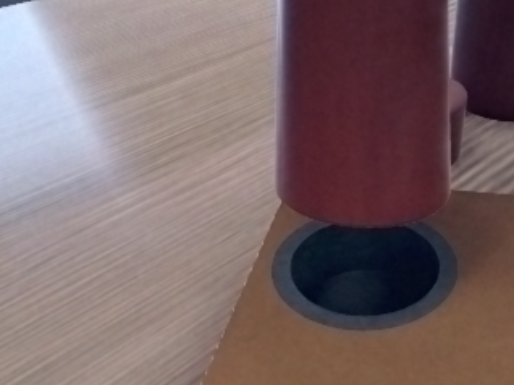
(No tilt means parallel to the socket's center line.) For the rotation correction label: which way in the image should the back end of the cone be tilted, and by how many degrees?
Left, 2°

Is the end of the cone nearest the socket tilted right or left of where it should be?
left

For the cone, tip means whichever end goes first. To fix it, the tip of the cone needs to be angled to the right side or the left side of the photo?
It needs to be angled to the right side.

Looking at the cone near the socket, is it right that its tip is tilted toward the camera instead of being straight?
Yes

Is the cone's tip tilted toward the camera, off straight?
Yes.

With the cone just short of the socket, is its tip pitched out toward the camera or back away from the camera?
Out toward the camera

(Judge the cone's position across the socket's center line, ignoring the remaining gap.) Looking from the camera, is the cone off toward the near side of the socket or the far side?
Near side

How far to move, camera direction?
4 mm away from the camera.
